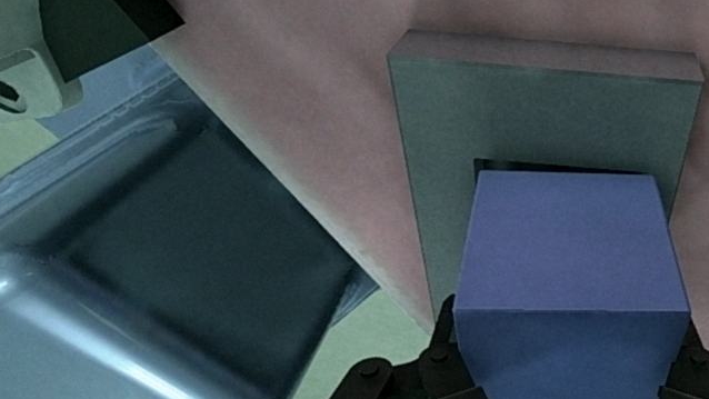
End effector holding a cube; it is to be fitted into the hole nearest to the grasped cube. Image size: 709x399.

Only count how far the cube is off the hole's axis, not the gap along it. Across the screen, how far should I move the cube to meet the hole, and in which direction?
3.2 mm to the left
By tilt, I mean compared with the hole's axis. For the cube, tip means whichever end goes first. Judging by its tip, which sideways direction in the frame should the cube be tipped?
Right
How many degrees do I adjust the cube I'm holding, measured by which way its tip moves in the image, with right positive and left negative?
5°
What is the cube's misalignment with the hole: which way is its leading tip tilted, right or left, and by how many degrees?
Left, 5 degrees
